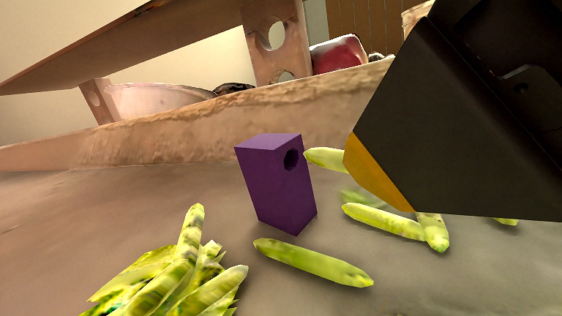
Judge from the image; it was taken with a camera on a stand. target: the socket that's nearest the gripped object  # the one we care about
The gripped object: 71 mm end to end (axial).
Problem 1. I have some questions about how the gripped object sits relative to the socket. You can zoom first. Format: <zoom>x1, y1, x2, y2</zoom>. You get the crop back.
<zoom>270, 90, 380, 200</zoom>
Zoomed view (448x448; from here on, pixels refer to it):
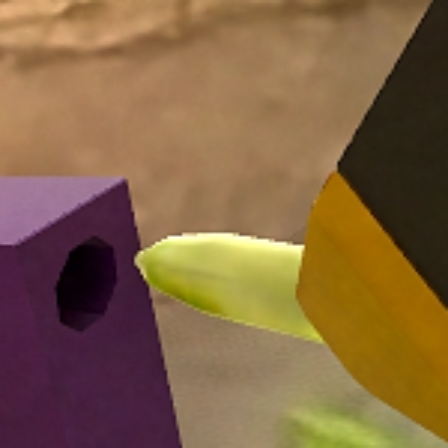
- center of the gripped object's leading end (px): [138, 257]
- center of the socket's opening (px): [87, 283]
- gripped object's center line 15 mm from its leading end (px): [219, 274]
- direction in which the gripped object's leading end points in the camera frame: [-0.76, -0.19, 0.62]
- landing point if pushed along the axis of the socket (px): [86, 253]
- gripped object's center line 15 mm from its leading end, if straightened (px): [217, 264]
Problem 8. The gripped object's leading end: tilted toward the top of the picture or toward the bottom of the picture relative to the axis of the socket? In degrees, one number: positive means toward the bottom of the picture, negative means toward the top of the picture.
-6
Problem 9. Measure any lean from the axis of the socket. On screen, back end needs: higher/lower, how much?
Higher, 6°
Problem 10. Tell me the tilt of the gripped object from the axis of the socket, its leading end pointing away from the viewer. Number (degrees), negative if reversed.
-4
